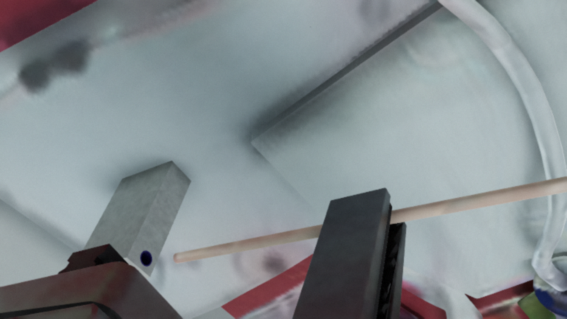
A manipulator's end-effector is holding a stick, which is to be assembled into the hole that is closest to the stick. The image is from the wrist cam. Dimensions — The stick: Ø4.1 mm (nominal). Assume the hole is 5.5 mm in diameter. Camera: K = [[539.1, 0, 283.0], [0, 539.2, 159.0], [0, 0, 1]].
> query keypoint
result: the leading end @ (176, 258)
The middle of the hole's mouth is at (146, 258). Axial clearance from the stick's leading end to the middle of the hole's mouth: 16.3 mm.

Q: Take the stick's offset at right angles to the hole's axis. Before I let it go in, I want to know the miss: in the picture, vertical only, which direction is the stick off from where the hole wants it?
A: Down

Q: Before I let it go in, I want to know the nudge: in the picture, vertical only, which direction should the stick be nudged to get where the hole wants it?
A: Up

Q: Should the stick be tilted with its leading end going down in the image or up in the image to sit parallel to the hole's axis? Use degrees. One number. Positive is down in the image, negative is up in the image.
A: 1

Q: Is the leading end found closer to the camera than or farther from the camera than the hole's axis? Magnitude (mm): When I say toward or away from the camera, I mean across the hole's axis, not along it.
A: 0.1 mm farther

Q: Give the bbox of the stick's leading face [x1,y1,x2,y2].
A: [172, 253, 179, 263]

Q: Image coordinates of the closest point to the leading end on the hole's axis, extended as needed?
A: (174, 252)

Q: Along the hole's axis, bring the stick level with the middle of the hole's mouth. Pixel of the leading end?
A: (147, 264)
